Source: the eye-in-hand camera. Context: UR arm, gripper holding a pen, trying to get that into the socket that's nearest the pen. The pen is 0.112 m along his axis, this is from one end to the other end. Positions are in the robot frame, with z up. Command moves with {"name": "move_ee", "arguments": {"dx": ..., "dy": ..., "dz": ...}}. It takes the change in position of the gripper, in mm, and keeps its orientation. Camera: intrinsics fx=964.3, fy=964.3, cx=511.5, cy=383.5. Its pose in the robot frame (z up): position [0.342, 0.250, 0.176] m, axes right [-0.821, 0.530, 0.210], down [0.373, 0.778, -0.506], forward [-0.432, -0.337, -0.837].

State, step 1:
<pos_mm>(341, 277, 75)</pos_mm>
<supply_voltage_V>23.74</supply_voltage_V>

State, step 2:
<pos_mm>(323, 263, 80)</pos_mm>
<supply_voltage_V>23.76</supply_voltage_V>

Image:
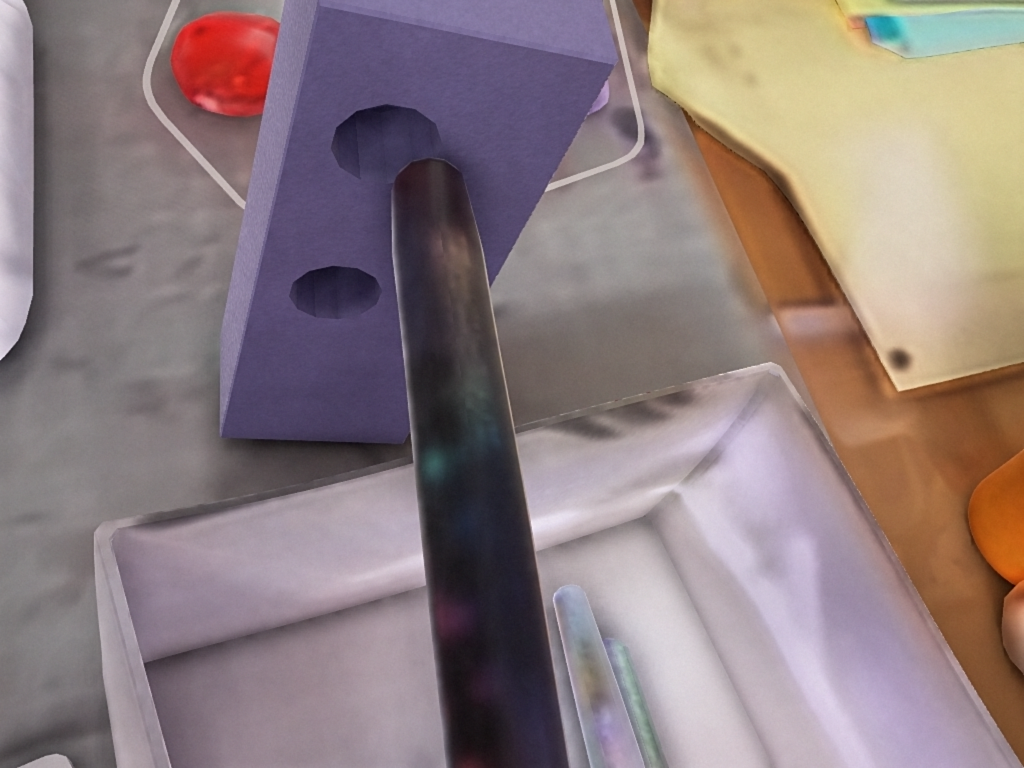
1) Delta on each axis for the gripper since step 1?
(-18, -14, 5)
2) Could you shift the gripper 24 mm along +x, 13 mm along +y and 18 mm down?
{"name": "move_ee", "arguments": {"dx": 24, "dy": 13, "dz": -18}}
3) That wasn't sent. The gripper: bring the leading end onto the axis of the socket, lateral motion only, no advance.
{"name": "move_ee", "arguments": {"dx": 5, "dy": -2, "dz": 3}}
